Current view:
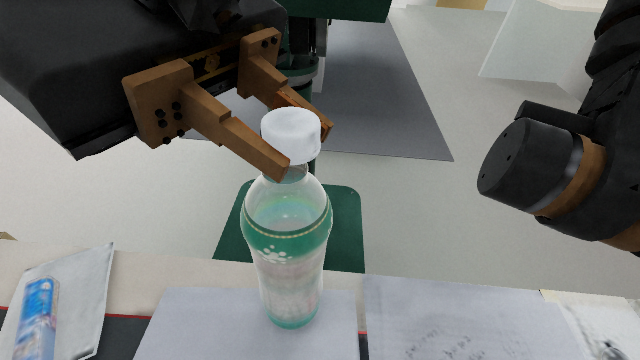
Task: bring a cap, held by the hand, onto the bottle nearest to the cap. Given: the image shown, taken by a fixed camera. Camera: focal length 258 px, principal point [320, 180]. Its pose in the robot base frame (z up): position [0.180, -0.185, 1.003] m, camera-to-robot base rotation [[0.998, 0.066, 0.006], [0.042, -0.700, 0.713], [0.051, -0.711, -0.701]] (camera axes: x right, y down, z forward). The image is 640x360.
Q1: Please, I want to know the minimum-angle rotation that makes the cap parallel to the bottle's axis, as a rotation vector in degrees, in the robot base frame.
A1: [0, 1, 0]
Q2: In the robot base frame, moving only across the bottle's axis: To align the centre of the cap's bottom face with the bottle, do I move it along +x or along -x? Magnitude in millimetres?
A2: -x, 4.4 mm
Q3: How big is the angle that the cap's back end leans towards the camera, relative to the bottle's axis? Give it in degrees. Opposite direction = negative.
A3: 0
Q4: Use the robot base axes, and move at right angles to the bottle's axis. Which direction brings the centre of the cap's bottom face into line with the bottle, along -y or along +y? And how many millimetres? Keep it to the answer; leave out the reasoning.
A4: -y, 0.6 mm
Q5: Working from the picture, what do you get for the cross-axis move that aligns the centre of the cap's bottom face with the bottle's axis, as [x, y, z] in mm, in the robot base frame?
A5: [-4.4, -0.6, 0.0]
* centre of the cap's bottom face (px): [291, 146]
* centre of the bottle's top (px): [284, 156]
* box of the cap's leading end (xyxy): [262, 130, 320, 166]
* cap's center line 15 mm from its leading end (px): [290, 122]
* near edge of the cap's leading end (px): [293, 166]
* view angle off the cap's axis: 53 degrees
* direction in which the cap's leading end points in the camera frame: [-0.04, 0.71, 0.70]
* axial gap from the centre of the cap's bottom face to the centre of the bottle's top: 6.3 mm
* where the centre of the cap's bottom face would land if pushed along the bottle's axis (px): [292, 156]
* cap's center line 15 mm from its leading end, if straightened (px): [291, 122]
